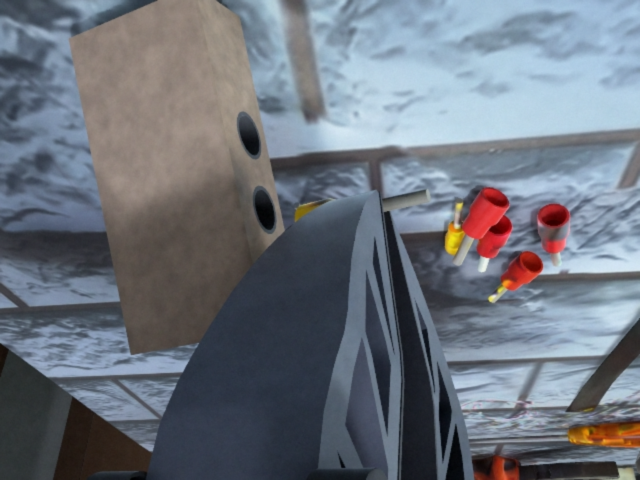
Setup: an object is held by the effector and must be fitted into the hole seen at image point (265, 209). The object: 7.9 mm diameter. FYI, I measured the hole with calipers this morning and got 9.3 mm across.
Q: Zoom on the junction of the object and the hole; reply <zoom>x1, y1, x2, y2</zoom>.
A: <zoom>220, 130, 470, 380</zoom>
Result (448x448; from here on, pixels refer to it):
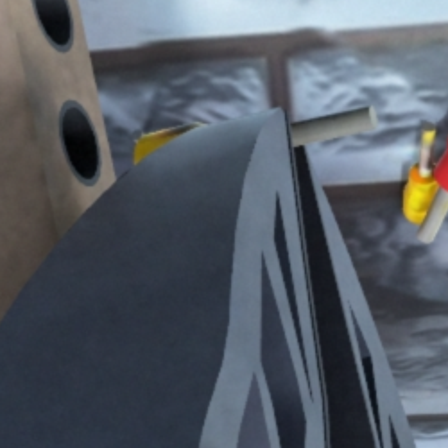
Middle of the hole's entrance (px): [80, 143]
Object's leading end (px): [150, 168]
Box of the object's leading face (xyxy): [132, 135, 167, 201]
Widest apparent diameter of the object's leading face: 67 px
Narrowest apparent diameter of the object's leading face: 31 px
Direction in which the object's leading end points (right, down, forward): [-0.87, 0.20, 0.45]
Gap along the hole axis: 10.6 mm
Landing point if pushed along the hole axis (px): [71, 188]
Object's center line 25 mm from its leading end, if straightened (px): [357, 118]

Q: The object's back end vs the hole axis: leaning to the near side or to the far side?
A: Near side

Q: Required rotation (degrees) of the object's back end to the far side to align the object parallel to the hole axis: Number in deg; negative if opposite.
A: 7

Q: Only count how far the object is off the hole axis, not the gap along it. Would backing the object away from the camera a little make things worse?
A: No
